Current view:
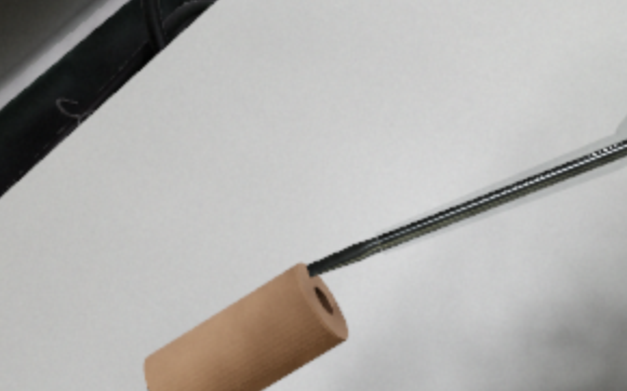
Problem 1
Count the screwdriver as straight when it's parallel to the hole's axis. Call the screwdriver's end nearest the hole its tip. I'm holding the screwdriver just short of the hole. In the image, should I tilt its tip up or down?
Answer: Down

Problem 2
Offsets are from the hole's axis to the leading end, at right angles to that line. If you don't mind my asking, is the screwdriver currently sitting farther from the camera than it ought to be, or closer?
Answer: closer

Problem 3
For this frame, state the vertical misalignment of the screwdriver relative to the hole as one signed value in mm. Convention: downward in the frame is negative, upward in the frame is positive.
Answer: +6.0 mm

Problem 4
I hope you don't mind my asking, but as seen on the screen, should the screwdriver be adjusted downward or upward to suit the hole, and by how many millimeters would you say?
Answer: Downward, 6.0 mm

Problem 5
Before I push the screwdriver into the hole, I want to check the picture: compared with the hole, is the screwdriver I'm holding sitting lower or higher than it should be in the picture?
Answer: higher

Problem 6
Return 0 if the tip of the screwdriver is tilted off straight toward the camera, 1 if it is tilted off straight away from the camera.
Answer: 0

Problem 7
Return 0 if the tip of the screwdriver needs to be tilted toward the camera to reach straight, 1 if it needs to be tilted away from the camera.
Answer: 1
